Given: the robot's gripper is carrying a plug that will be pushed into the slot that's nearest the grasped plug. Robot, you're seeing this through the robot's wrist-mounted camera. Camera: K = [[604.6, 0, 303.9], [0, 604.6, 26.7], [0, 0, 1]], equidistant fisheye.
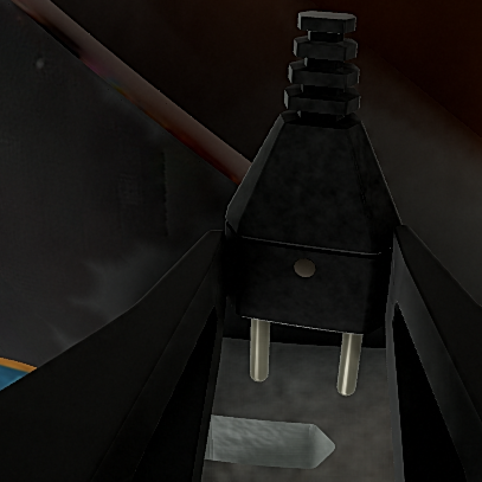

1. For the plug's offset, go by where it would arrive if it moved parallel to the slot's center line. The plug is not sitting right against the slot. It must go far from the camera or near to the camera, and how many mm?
Near to the camera, by 2.0 mm.
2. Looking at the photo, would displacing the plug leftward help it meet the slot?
Yes
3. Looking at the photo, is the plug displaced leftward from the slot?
No
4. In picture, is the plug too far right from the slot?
Yes
